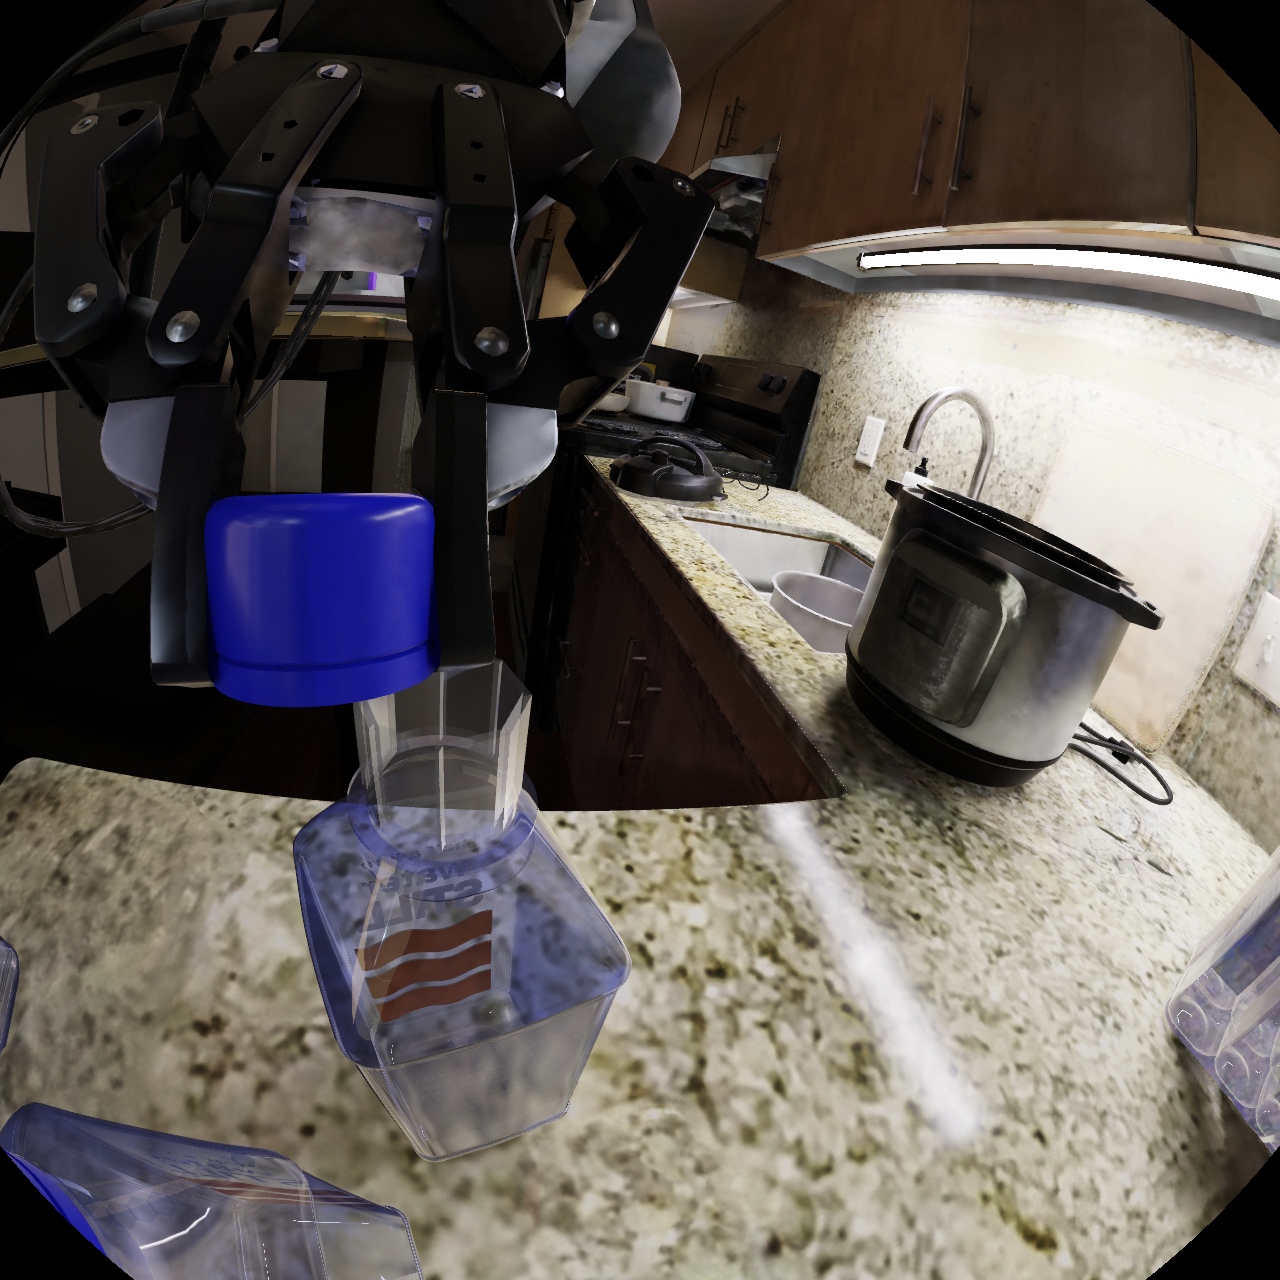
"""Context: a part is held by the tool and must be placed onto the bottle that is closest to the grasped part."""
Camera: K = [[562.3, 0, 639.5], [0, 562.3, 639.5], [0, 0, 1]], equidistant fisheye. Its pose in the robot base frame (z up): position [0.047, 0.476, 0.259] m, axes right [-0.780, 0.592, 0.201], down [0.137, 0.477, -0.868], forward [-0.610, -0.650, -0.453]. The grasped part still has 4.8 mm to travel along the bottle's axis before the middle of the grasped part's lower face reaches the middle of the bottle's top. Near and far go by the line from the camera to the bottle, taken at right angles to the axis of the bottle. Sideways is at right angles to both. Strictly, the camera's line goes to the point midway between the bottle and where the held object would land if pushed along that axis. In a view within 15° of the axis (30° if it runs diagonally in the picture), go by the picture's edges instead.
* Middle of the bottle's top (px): (441,690)
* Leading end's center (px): (324,664)
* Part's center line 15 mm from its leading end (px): (319,552)
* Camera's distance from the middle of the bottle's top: 8.2 cm
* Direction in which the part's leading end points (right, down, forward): [-0.07, 0.97, 0.24]
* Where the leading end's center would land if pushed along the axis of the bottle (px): (327,694)
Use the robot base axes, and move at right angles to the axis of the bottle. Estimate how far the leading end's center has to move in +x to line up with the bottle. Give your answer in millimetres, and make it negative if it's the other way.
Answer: -16.0
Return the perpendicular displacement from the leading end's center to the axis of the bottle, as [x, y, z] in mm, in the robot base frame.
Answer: [-16.0, 4.1, 0.0]
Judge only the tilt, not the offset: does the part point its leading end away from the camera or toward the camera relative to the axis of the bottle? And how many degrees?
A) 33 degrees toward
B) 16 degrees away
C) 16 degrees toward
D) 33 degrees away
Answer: C
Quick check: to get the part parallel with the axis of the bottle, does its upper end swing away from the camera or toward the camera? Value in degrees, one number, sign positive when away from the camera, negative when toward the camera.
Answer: -16
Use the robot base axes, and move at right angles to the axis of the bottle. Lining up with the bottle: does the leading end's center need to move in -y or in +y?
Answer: +y
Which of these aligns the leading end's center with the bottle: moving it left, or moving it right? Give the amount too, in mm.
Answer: 16.5 mm right
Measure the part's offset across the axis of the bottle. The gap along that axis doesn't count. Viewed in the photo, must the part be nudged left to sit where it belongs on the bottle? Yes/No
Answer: No
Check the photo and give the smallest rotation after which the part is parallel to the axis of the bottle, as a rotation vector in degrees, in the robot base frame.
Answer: [-15, 3, 0]
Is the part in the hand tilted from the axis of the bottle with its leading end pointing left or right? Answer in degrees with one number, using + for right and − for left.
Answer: 1
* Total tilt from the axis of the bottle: 16 degrees
